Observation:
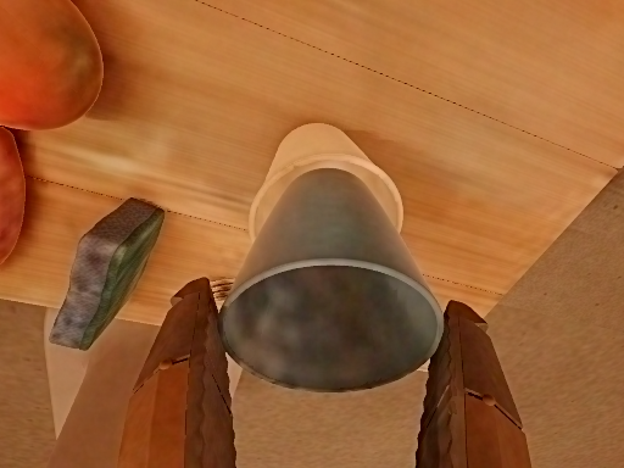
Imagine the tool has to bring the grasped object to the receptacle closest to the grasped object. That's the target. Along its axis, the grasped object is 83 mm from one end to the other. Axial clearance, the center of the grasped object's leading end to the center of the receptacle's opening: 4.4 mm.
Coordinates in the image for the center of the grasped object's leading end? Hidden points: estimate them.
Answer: (327, 205)
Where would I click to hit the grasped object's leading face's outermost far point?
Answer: (333, 239)
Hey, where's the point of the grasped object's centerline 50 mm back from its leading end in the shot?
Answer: (328, 274)
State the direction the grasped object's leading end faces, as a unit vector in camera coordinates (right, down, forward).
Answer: [0.02, -0.65, 0.76]
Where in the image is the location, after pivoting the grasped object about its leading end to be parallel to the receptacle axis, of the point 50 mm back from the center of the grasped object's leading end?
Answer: (339, 267)
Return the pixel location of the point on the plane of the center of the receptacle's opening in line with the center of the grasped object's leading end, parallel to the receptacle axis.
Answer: (326, 201)
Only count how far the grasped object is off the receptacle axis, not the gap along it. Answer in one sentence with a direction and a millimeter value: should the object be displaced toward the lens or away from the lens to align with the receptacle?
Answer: It should be displaced 17.9 mm away from the lens.
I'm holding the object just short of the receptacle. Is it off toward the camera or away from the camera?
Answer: It's off toward the camera.
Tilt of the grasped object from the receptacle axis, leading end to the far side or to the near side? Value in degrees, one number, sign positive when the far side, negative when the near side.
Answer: -3
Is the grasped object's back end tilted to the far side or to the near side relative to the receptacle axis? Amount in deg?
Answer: Far side, 3°
